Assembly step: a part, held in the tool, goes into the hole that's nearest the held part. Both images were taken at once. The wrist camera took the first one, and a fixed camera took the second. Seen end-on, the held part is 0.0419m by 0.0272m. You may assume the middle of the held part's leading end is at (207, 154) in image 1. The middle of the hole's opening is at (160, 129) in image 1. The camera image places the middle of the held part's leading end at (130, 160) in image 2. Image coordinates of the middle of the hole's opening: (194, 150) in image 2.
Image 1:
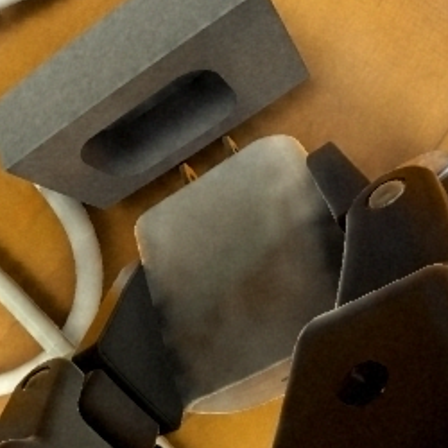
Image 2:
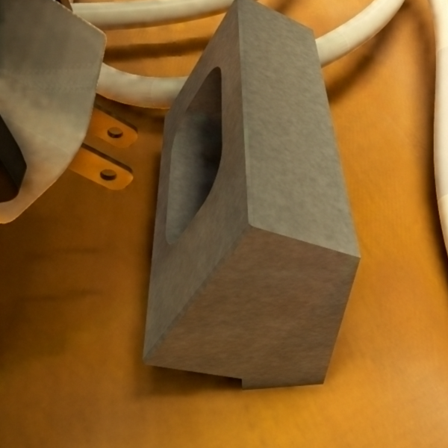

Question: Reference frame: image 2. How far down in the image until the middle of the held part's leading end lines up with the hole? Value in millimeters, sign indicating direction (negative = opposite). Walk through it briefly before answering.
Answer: Leading end at (130, 160), hole at (194, 150)
Gap along the axis ≈ 12.9 mm
Pushed straight in, it lands at (189, 179)
Its miss has a component of 28.8 px down in the image
Scale that way ≈ 4.5 px/mm
Offset = 28.8 / 4.5 = 6.4 mm
=> -6.4
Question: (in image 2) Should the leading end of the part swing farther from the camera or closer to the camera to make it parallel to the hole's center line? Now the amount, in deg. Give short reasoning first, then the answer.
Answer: If it were straight, the part would be seen about 79° from end-on
It's seen about 69° from end-on
Its tail end leans 79 - 69 = 10° closer to the camera, so its leading end points farther from the camera
=> 10 deg closer
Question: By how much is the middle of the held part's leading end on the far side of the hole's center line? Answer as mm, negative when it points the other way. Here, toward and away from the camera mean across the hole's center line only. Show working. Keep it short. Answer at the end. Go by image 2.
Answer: Image 2: leading end at (130, 160), hole at (194, 150)
Image 1: leading end at (207, 154), hole at (160, 129)
Let g be the gap along the axis, d the offset away from image 2's camera, and s the offset downward in image 2
s ≈ 6.4 mm
In image 2 it looks 11.1 mm out along the axis: 0.97 g + 0.26 d - 0.01 s = 11.1
In image 1 it looks 8.0 mm across the axis (right is positive): -0.51 d + 0.86 s = 8.0
Solving: g = 12.8 mm, d = -4.9 mm
=> -4.9
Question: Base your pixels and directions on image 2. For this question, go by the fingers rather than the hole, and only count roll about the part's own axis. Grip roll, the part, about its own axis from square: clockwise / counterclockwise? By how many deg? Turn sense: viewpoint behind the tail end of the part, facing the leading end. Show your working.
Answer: Across its leading end, its midline runs from (122, 168) to (140, 152)
Square in the fingers, that would run from (122, 168) to (140, 152)
So it's rolled about 0°
=> 0 deg
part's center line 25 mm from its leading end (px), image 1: (241, 234)
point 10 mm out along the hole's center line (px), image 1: (174, 159)
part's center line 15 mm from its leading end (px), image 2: (63, 124)
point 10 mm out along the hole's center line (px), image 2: (150, 135)
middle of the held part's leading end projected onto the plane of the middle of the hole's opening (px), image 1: (187, 115)
